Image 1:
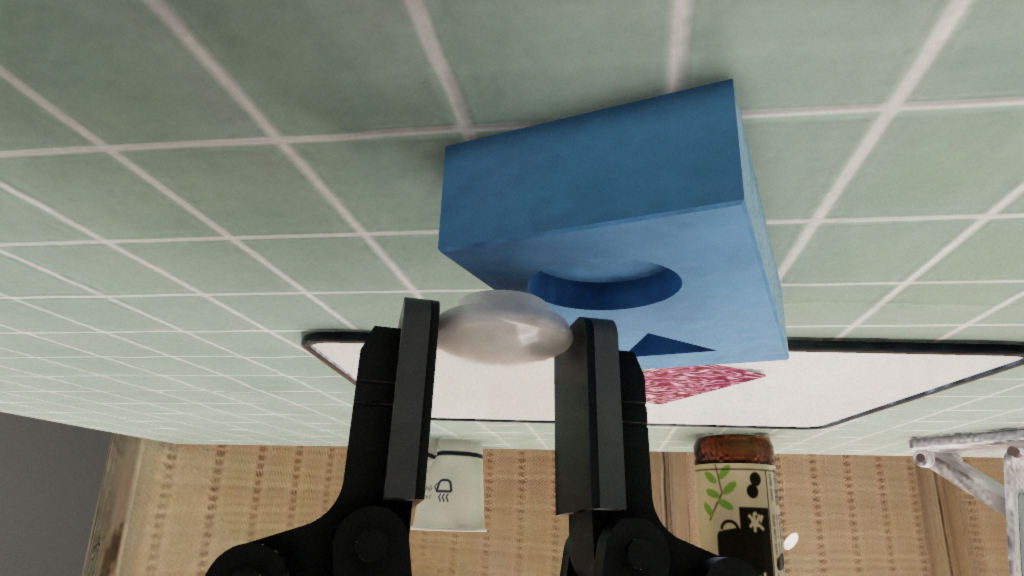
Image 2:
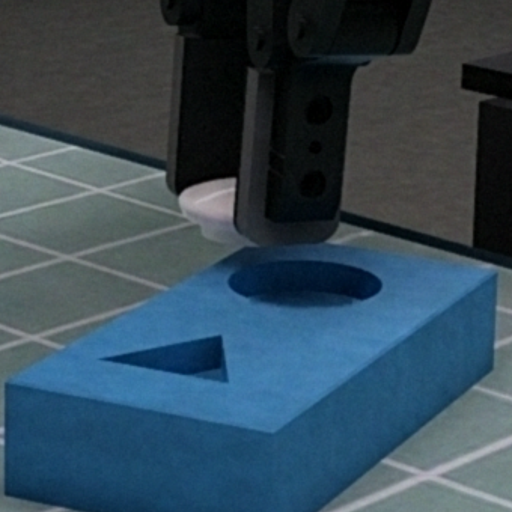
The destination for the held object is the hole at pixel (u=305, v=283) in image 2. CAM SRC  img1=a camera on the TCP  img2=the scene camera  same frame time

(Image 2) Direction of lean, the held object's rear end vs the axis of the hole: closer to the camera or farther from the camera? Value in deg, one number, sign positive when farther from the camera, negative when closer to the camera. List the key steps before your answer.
If it were straight, the held object would be seen about 73° from end-on
It's seen about 75° from end-on
Its rear end leans 75 - 73 = 2° farther from the camera, so its leading end points closer to the camera
Answer: +2

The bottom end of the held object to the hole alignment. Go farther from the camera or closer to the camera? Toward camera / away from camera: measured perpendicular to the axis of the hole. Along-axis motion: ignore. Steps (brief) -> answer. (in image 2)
Image 2: leading end at [245, 234], hole at [305, 283]
Image 1: leading end at [502, 306], hole at [603, 287]
Let g be the gap along the axis, d the offset away from image 2's camera, and s the offset to the right in image 2
s ≈ -13.2 mm
In image 2 it looks 10.3 mm out along the axis: 0.95 g + 0.3 d = 10.3
In image 1 it looks -21.4 mm across the axis (right is positive): -0.68 d + 0.73 s = -21.4
Solving: g = 5.4 mm, d = 17.3 mm
Answer: Closer

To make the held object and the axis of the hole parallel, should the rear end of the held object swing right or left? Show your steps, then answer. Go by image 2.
Leading end at [245, 234]
10 mm back along its center line: [248, 190]
If it were straight, that would be at [246, 190]
The difference has a component of 1.9 px right
At about 4.61 px/mm, that's 1.9 / 4.61 = 0.4 mm
Its rear end leans asin(0.4 / 10) = 2° that way, so its leading end points left
Answer: Left
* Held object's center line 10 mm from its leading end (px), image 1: [501, 351]
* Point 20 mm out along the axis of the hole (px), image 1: [605, 378]
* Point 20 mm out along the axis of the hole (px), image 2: [308, 192]
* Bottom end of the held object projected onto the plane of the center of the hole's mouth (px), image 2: [244, 257]
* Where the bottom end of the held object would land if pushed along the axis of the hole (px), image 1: [503, 283]
